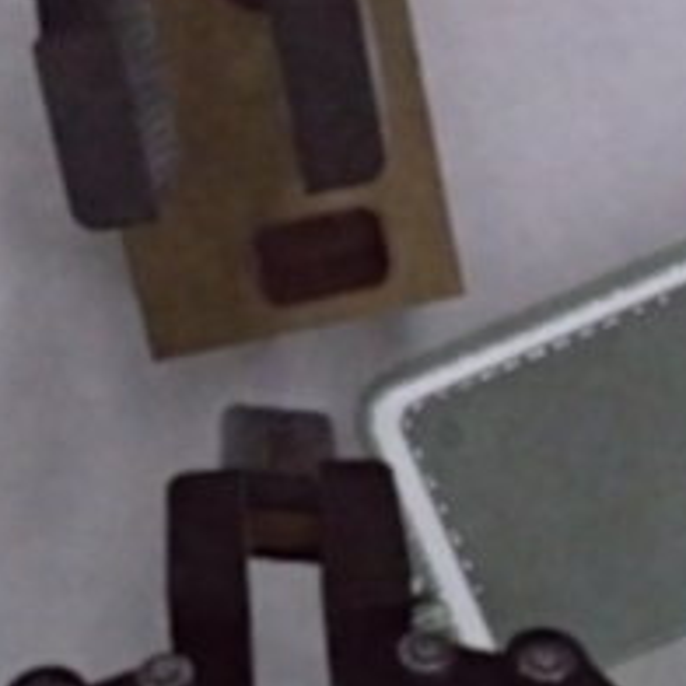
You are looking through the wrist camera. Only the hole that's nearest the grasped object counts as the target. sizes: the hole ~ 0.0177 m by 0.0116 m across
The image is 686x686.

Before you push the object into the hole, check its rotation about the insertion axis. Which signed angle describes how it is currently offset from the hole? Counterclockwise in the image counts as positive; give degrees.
-19.0°

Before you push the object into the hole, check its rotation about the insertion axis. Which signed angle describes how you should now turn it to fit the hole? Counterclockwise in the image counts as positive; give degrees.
+19.0°

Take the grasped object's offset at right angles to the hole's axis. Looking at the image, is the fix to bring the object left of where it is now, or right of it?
The fix is to bring it right.

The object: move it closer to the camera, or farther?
Closer

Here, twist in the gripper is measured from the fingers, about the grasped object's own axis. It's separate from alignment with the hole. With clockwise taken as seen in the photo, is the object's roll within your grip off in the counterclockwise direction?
No
